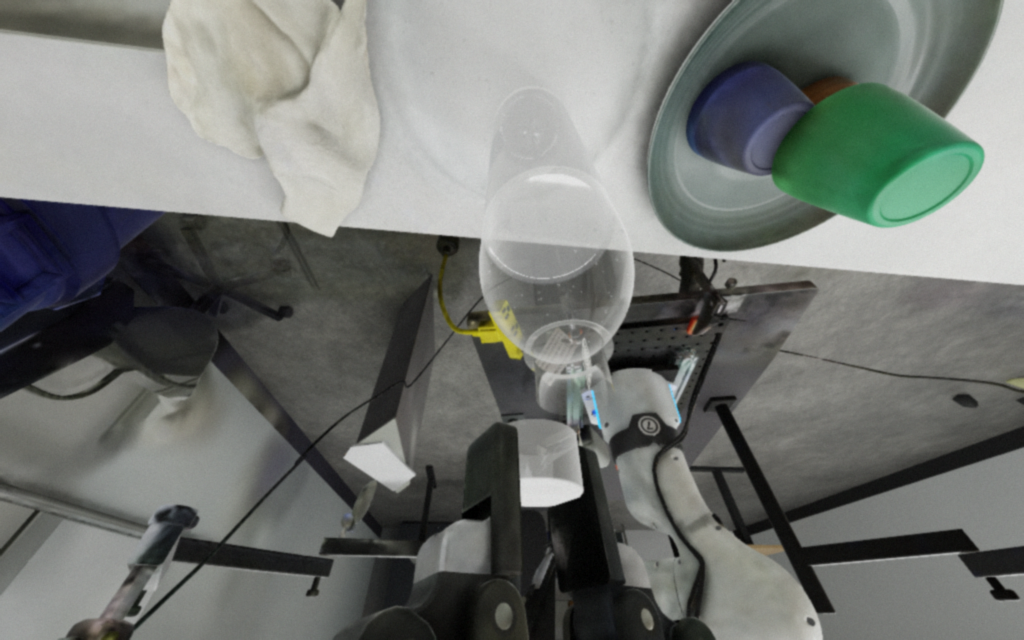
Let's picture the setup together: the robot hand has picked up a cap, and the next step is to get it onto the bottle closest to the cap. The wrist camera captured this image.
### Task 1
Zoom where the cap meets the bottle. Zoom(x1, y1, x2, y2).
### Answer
zoom(420, 230, 680, 490)
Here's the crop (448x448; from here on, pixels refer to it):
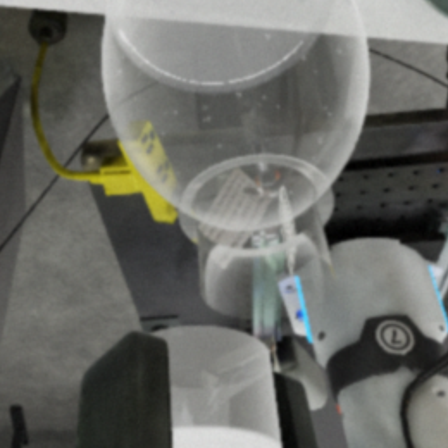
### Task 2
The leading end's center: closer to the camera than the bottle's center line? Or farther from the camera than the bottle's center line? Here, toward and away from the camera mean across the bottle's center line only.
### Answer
Farther
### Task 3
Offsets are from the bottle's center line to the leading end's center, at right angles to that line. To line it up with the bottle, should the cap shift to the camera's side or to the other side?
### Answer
the camera's side
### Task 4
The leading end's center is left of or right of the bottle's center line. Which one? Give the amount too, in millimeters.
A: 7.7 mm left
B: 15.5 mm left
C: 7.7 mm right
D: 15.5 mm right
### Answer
B
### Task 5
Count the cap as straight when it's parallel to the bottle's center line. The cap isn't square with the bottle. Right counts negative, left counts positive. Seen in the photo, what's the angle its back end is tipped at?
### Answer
2°
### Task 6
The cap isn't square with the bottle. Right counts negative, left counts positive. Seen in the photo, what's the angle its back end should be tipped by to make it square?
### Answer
-2°
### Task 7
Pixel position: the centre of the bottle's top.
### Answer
(255, 214)
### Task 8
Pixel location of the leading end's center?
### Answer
(196, 360)
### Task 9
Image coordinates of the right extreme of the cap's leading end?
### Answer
(270, 356)
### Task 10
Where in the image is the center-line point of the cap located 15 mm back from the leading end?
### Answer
(199, 439)
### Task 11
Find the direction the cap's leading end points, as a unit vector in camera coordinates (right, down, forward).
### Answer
[0.02, -0.72, 0.70]
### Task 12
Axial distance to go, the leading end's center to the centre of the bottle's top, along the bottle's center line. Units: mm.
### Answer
24.4 mm
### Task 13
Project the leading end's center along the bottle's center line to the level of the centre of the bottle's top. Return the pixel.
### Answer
(190, 258)
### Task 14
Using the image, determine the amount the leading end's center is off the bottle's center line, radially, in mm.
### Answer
21.0 mm
